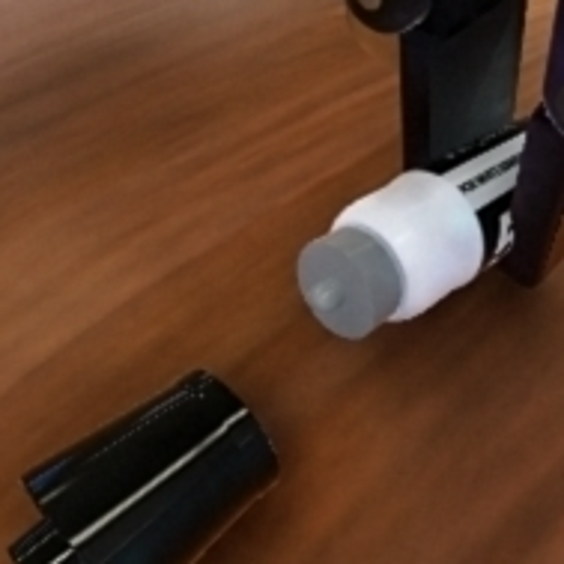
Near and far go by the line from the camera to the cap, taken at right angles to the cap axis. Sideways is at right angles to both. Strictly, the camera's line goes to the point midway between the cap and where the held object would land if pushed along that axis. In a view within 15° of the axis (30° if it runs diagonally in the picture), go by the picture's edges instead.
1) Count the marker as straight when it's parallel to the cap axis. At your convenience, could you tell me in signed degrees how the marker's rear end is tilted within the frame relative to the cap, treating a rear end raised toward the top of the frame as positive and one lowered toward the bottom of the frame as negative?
-2°

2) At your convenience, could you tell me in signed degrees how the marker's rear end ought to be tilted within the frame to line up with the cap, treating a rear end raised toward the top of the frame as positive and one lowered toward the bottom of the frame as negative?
+2°

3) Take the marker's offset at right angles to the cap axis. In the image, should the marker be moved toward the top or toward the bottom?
Bottom

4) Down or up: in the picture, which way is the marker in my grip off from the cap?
up

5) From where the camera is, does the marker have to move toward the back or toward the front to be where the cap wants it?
back

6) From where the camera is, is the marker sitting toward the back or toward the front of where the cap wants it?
front

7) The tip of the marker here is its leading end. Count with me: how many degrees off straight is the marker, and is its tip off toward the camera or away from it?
4 degrees, toward the camera.
